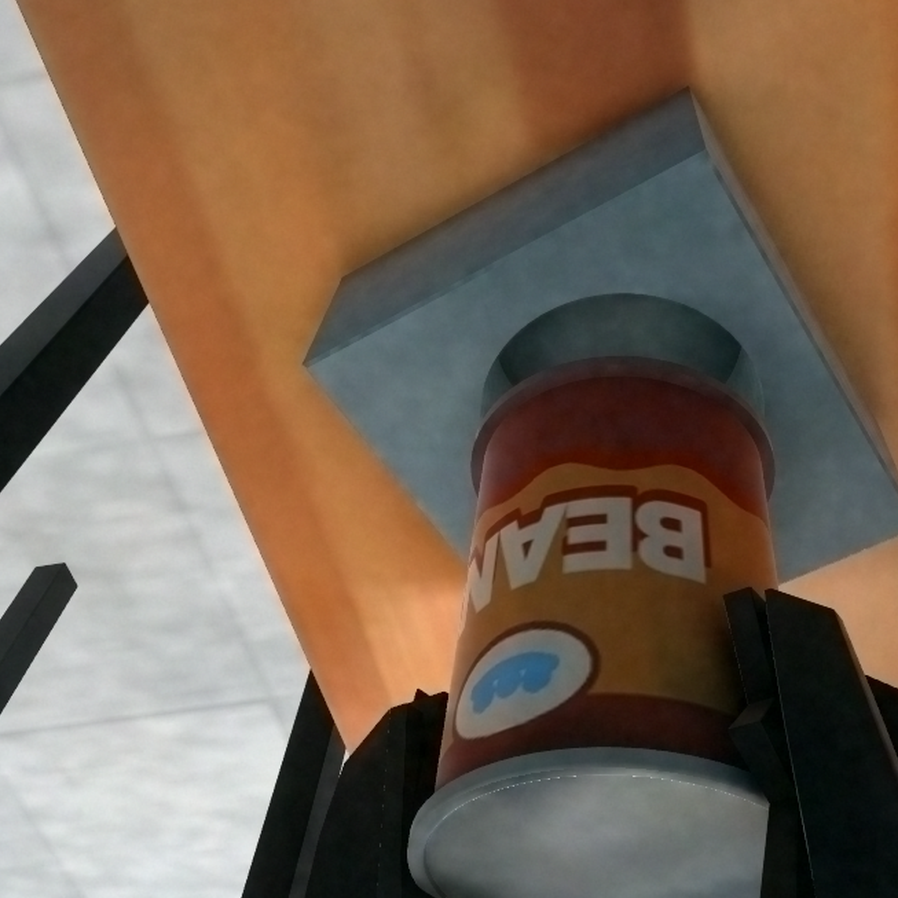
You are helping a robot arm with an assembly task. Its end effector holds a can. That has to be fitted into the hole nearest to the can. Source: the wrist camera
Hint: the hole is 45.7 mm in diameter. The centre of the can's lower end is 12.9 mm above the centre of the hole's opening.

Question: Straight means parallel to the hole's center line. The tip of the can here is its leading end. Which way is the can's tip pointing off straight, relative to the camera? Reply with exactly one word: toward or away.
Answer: toward

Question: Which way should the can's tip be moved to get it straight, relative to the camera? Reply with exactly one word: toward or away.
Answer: away

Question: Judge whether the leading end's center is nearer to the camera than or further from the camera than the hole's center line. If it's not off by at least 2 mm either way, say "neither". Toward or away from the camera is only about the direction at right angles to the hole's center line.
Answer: neither

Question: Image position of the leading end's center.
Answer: [621, 468]

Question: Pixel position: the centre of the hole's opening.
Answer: [621, 417]

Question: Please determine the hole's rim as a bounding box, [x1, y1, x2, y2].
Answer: [480, 293, 763, 528]

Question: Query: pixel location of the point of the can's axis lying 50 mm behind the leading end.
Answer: [619, 804]

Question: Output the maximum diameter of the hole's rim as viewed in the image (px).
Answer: 283 px

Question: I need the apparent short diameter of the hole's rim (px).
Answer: 234 px

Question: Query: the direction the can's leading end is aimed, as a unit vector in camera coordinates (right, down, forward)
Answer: [0.05, -0.59, 0.80]

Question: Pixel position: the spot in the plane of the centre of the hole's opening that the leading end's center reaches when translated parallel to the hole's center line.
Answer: [619, 418]
